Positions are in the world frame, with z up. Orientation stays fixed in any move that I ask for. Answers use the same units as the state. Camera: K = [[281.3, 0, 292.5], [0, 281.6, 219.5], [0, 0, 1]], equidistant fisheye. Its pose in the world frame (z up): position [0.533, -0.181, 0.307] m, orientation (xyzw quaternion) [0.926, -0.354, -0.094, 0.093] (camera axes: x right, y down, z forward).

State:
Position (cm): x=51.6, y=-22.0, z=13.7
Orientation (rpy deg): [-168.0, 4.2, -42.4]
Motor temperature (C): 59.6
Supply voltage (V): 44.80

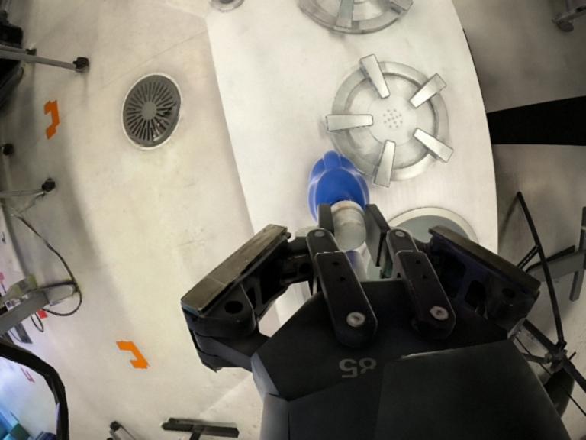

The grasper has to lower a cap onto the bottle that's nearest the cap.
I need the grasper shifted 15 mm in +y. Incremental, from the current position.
x=0.0, y=1.5, z=0.0

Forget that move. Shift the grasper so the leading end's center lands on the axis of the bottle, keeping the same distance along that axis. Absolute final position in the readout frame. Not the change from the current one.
x=51.6, y=-21.9, z=13.7
